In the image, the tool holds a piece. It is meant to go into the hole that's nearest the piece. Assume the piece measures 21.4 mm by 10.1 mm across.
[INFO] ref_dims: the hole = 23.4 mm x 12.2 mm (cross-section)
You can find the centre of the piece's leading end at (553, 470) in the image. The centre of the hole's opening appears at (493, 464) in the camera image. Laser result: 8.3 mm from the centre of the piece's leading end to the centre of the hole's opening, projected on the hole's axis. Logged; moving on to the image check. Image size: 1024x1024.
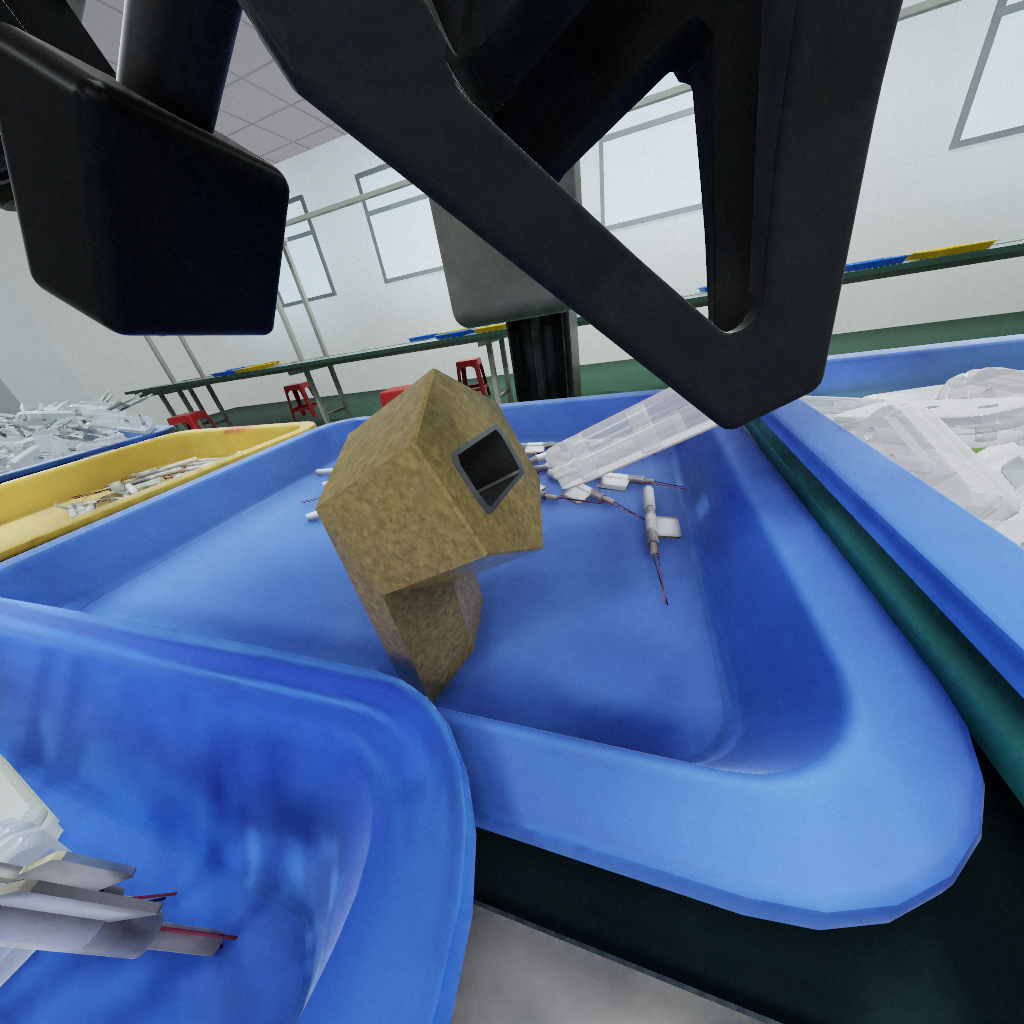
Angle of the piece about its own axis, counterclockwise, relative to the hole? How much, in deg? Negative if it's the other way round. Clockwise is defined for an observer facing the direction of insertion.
-12
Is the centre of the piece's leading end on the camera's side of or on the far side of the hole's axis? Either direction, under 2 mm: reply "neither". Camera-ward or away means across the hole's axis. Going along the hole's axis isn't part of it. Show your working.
Leading end at (553, 470), hole at (493, 464)
Gap along the axis ≈ 8.3 mm
Pushed straight in, it lands at (525, 484)
Its miss has a component of 19.7 px away from the camera
Scale that way ≈ 1.83 px/mm
Offset = 19.7 / 1.83 = 10.8 mm
=> far side
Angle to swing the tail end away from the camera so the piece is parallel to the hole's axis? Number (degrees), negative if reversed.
-4
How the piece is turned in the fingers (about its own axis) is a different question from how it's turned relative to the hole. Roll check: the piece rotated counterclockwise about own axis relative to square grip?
no
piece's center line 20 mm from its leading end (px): (634, 433)
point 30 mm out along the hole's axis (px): (620, 396)
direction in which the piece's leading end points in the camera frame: [-0.83, 0.36, 0.42]
